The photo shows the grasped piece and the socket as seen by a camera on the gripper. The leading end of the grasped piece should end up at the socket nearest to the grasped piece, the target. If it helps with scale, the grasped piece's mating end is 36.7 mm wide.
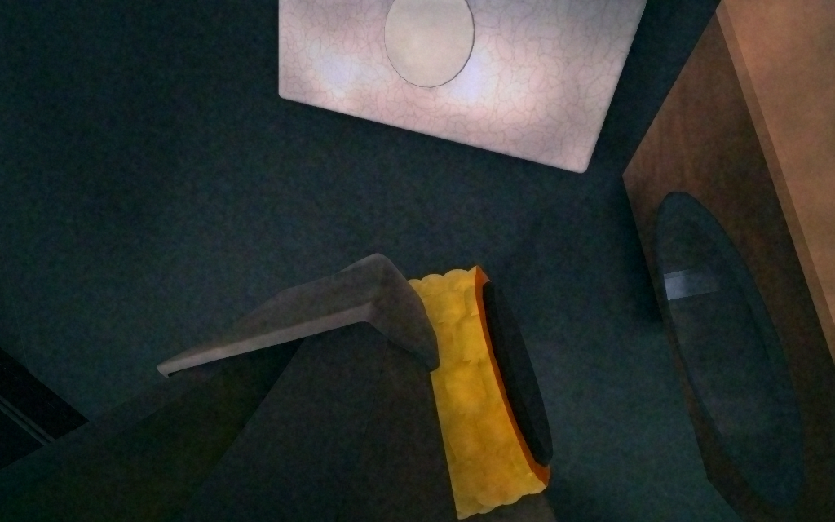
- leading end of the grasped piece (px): (523, 366)
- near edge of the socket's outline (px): (759, 328)
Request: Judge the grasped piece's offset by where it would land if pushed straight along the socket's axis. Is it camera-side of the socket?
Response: Yes.
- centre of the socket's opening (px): (708, 336)
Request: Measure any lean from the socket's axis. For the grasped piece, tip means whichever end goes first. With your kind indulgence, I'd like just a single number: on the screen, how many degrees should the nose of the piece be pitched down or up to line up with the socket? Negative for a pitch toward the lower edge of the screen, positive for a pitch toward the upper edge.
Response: -6°
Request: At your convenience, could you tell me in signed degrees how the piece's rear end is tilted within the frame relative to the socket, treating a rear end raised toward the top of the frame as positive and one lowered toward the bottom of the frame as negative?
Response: -6°
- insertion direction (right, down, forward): [0.93, -0.23, -0.28]
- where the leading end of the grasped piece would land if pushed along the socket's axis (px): (721, 334)
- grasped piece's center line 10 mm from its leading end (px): (463, 382)
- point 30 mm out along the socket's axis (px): (510, 368)
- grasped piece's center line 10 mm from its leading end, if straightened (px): (461, 376)
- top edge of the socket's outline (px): (669, 221)
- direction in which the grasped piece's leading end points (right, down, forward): [0.91, -0.33, -0.26]
